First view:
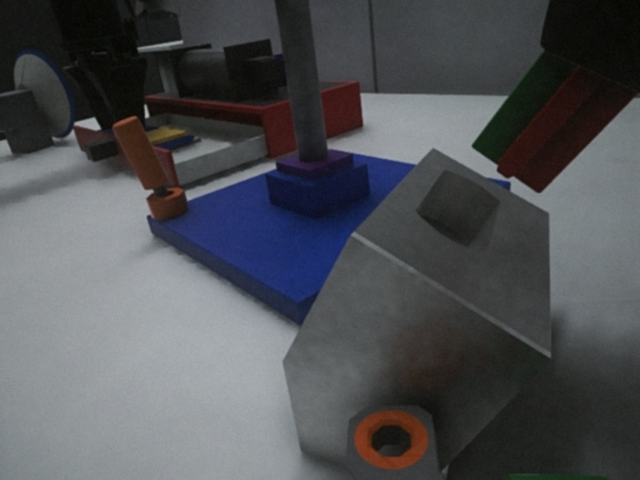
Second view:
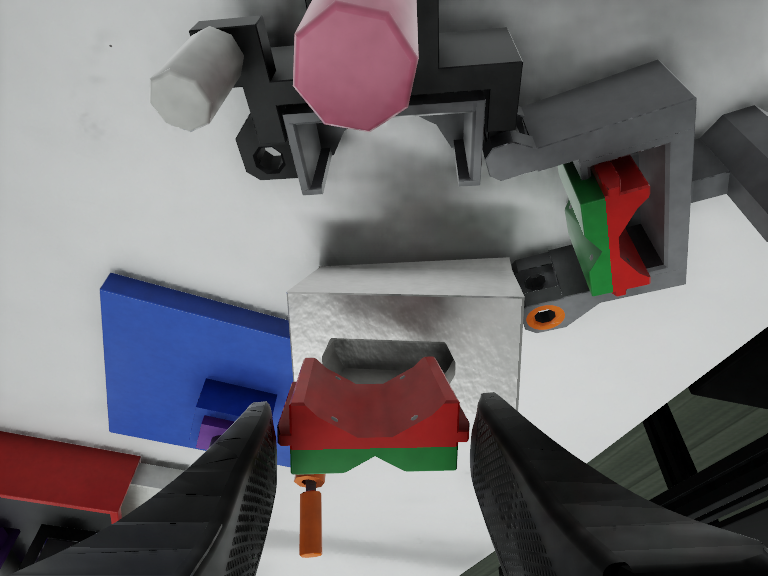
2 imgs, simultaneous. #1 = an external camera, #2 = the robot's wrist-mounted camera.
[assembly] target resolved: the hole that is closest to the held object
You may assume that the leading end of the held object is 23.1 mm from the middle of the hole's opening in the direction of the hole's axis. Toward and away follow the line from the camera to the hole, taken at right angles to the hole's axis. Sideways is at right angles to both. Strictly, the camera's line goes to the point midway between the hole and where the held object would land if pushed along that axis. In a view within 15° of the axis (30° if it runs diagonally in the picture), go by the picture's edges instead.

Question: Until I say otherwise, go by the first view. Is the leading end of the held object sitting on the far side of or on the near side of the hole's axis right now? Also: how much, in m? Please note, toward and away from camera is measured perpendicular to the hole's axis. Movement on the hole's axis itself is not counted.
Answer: 0.0024 m to the far side

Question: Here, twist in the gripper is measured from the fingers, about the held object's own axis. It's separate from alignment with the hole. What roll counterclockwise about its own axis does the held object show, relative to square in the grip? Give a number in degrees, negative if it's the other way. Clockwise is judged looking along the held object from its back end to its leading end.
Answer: -1

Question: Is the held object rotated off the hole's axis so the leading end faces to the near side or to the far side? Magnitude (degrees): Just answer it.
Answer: 13 deg to the far side

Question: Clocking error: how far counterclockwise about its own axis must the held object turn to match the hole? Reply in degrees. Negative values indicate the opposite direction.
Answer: +2

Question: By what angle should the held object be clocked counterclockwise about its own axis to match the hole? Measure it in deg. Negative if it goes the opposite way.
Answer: +2
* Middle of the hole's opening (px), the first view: (462, 205)
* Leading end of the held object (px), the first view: (522, 138)
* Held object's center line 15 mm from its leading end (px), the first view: (563, 90)
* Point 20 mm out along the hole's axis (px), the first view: (503, 144)
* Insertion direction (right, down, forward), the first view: [-0.38, 0.77, 0.51]
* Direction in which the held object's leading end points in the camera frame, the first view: [-0.36, 0.62, 0.70]
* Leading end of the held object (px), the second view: (369, 384)
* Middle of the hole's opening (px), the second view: (387, 365)
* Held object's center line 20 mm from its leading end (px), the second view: (372, 411)
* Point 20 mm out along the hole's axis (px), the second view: (378, 390)
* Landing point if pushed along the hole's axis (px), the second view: (381, 356)
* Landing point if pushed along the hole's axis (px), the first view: (474, 209)

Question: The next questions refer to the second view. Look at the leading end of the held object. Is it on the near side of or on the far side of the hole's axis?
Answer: Near side

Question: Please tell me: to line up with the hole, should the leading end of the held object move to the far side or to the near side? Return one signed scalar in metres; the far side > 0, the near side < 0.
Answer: +0.0024
